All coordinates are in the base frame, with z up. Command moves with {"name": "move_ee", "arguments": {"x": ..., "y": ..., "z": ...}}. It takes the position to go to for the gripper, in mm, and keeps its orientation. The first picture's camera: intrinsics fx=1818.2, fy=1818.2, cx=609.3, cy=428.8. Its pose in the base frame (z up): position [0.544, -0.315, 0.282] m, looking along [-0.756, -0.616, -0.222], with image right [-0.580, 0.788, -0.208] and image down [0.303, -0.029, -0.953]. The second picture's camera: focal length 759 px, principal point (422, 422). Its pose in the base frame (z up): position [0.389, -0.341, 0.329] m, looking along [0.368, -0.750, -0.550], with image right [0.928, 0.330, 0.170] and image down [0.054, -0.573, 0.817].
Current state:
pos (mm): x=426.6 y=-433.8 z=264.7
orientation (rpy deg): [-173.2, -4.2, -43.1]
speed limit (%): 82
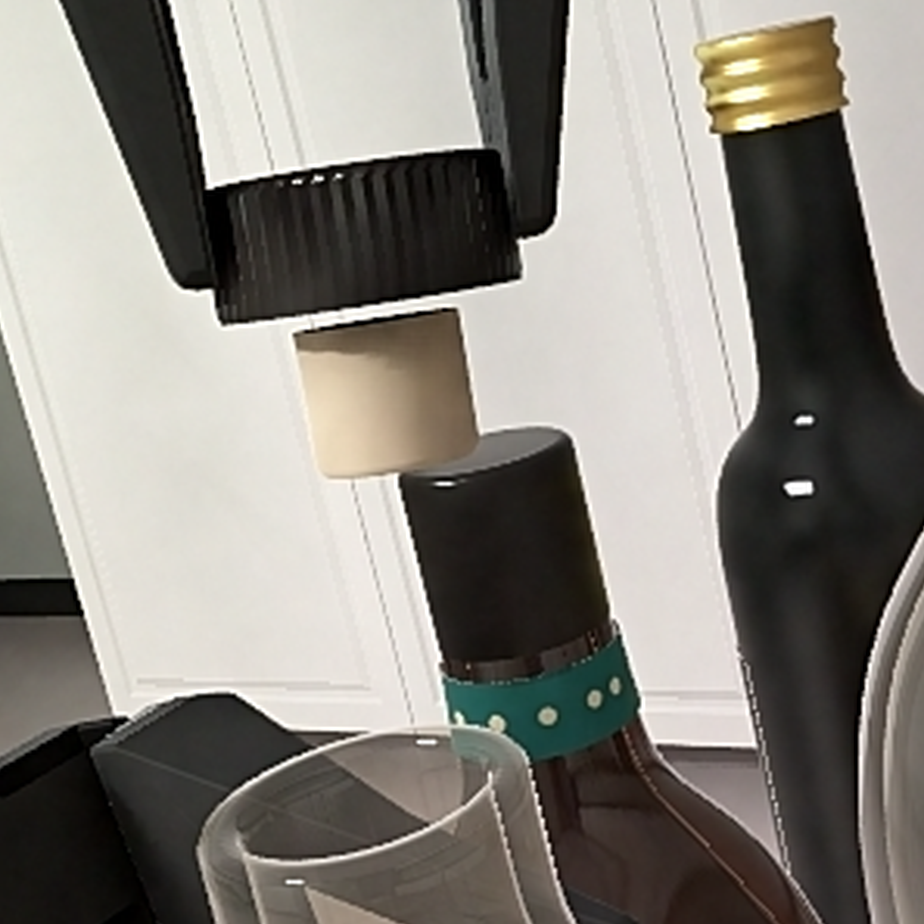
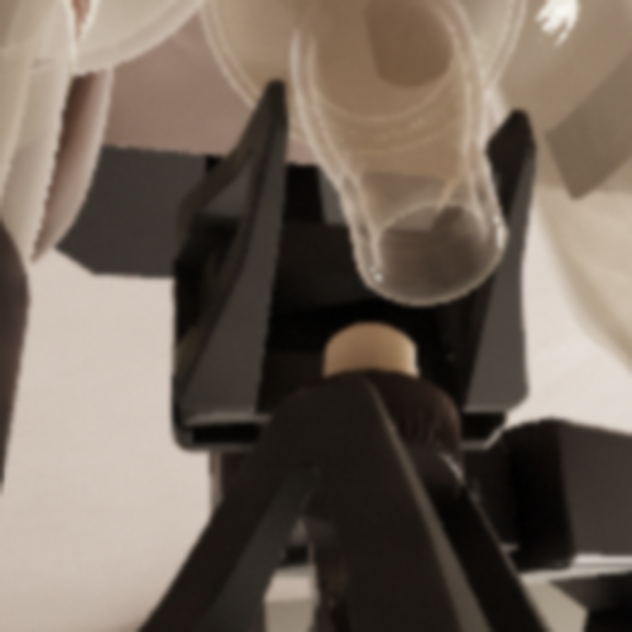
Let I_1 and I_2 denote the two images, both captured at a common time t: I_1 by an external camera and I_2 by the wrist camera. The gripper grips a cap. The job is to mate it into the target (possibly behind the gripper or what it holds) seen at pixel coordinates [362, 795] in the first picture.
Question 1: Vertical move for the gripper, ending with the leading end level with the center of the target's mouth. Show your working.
Now at x=426.6 y=-433.8 z=264.7
Move by x=0.0 y=0.0 z=-25.8
x: 426.6 + 0.0 = 426.6
y: -433.8 + 0.0 = -433.8
z: 264.7 - 25.8 = 238.9
Answer: {"name": "move_ee", "arguments": {"x": 426.6, "y": -433.8, "z": 238.9}}
